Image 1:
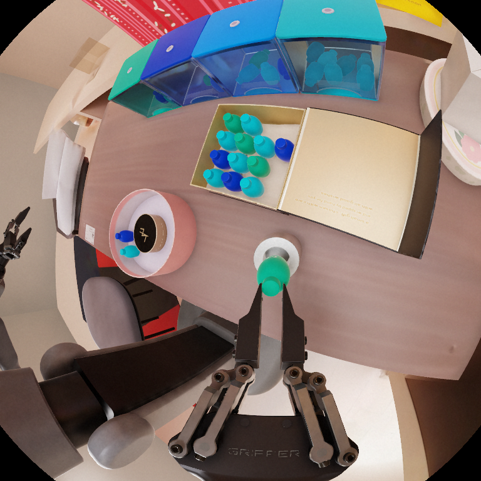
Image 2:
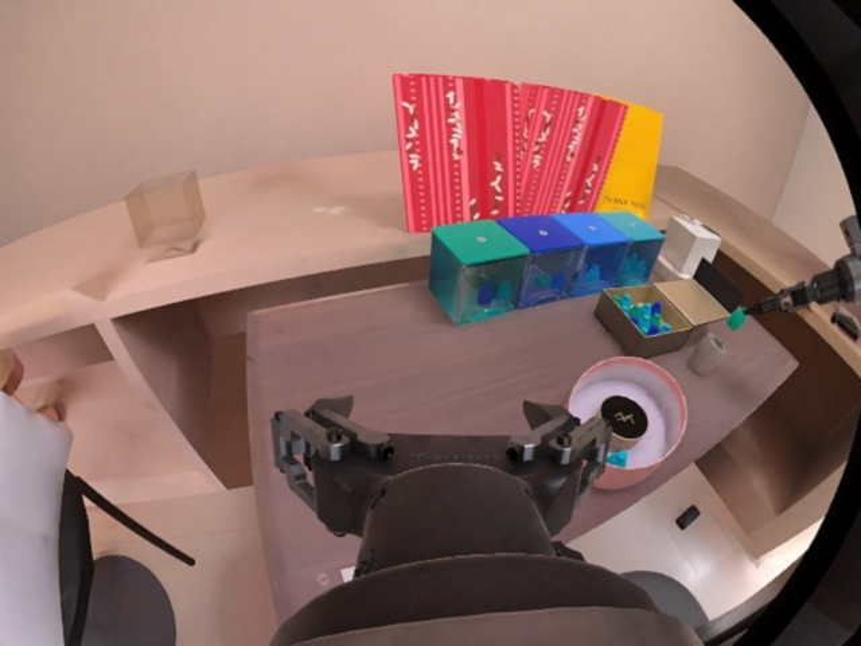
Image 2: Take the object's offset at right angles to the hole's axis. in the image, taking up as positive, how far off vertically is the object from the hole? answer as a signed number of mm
+5 mm
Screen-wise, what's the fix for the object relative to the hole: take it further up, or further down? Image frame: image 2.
Take it further down on the screen.
